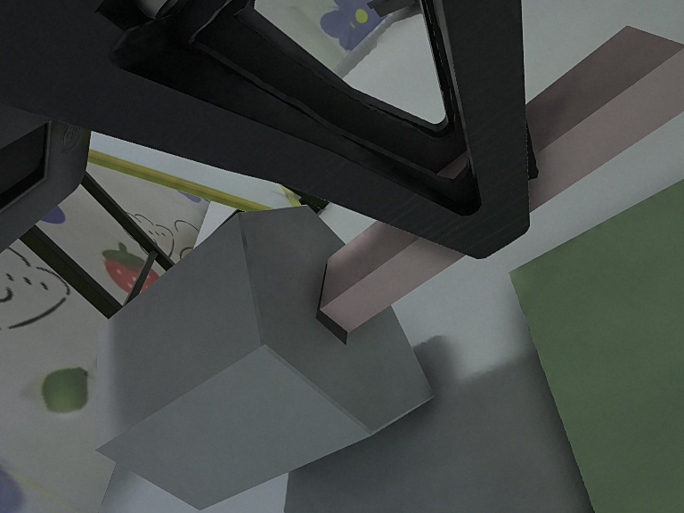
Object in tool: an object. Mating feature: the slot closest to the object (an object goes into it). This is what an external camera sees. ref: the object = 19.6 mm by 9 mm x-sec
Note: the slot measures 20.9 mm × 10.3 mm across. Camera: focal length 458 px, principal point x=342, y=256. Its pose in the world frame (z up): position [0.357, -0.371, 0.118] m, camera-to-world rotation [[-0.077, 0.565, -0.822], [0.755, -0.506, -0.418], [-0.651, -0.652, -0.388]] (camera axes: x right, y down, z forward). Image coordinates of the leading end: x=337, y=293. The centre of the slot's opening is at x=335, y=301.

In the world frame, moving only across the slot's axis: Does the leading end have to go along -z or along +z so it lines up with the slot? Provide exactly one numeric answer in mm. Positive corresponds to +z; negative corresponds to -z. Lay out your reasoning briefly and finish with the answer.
Move down in the image ≈ 1.4 mm, along [0.49, 0.00, -0.87]
Move farther from the camera ≈ 1.1 mm, along [-0.87, 0.00, -0.49]
z: 1.4 × -0.87 + 1.1 × -0.49 = -1.8 mm
Answer: -1.8
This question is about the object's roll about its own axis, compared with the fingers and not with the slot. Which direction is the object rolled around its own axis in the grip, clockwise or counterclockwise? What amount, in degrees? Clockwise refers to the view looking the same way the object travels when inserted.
1 deg clockwise
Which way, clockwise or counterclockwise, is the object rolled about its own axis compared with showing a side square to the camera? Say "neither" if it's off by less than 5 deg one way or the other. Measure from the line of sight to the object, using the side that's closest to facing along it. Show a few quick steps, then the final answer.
Across its leading end, its midline runs from x=324, y=282 to x=350, y=304
Square to the camera, that would run from x=326, y=278 to x=348, y=309
So it's rolled about 28° counterclockwise
Answer: counterclockwise
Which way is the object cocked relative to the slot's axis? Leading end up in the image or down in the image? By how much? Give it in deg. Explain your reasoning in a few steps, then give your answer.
Leading end at x=337, y=293
50 mm back along its center line: x=525, y=157
If it were straight, that would be at x=534, y=169
The difference has a component of 14.9 px up in the image
At about 5.28 px/mm, that's 14.9 / 5.28 = 2.8 mm
Its back end leans asin(2.8 / 50) = 3° that way, so its leading end points down in the image
Answer: 3 deg down
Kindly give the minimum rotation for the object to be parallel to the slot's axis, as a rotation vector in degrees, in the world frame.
[-4, 0, 0]
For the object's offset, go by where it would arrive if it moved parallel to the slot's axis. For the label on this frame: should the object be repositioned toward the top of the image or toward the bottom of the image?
Bottom
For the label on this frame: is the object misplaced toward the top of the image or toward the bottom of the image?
Top
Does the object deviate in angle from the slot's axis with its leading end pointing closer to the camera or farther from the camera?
farther
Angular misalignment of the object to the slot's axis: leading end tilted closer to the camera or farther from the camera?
farther
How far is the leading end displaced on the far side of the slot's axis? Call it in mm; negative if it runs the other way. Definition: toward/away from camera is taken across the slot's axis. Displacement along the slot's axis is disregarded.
-1.1
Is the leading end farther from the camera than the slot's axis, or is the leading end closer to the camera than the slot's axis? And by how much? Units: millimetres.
1.1 mm closer
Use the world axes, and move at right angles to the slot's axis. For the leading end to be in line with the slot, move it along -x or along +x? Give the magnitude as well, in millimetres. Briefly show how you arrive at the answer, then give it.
Move down in the image ≈ 1.4 mm, along [0.49, 0.00, -0.87]
Move farther from the camera ≈ 1.1 mm, along [-0.87, 0.00, -0.49]
x: 1.4 × 0.49 + 1.1 × -0.87 = -0.3 mm
Answer: 0.3 mm -x
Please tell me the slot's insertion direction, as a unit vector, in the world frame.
[0.00, -1.00, 0.00]
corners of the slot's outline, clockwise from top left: x=326, y=263, x=352, y=288, x=346, y=345, x=315, y=318
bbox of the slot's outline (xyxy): [315, 263, 352, 345]
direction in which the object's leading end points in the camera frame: [-0.71, 0.55, 0.44]
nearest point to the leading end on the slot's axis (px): x=342, y=297
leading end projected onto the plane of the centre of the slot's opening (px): x=330, y=298
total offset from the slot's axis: 1.8 mm
